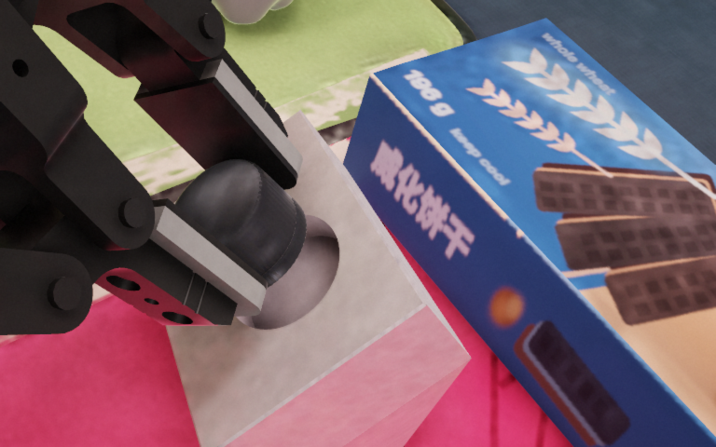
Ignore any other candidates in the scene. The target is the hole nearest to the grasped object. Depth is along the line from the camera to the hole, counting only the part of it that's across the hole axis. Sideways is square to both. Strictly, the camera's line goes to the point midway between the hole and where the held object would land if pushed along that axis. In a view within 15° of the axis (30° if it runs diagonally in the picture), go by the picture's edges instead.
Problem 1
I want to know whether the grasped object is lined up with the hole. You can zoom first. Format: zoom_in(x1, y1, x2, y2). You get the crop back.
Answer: zoom_in(160, 110, 410, 360)
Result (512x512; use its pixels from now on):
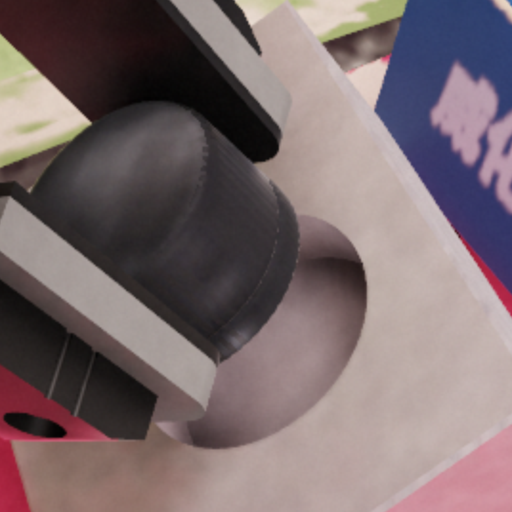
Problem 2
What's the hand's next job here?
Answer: Tilt the grasped object's tail end 3 deg closer to the camera, pivoting on its leading end. Shift the grasped object 3 mm closer to the camera. Then guide it straight in.
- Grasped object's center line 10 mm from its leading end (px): (150, 235)
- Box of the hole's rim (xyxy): [137, 213, 367, 448]
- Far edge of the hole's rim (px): (181, 265)
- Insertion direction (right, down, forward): [0.43, 0.52, 0.74]
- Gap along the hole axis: 8 mm
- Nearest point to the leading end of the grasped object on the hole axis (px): (212, 294)
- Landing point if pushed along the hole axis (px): (237, 311)
